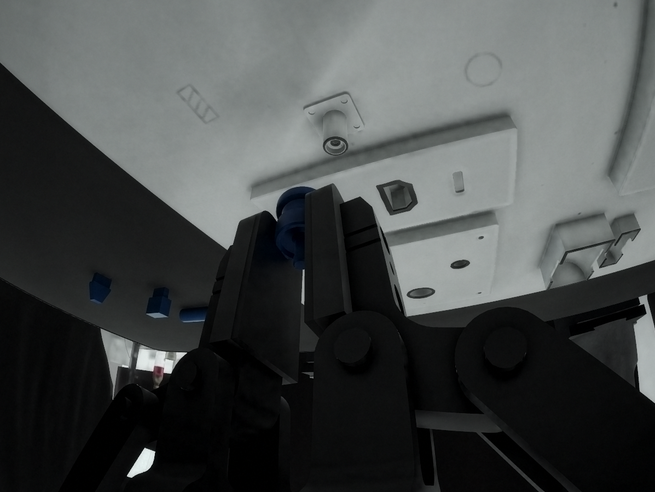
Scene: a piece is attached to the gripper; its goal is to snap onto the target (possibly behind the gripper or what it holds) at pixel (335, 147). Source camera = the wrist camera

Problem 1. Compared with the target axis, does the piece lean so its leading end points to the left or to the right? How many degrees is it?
1 deg left
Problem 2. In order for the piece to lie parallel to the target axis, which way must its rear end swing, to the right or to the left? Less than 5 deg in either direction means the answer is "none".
none
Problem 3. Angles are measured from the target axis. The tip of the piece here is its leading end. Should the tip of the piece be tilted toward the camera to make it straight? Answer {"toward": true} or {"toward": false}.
{"toward": true}
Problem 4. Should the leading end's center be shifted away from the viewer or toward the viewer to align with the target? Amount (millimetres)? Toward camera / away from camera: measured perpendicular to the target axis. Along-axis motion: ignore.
0.8 mm away
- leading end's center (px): (302, 207)
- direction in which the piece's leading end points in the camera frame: [0.02, -0.68, 0.74]
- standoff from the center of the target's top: 25.8 mm
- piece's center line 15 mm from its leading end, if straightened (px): (300, 254)
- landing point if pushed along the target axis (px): (306, 144)
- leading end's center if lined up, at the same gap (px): (336, 209)
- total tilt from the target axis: 17 deg
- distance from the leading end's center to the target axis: 9.6 mm
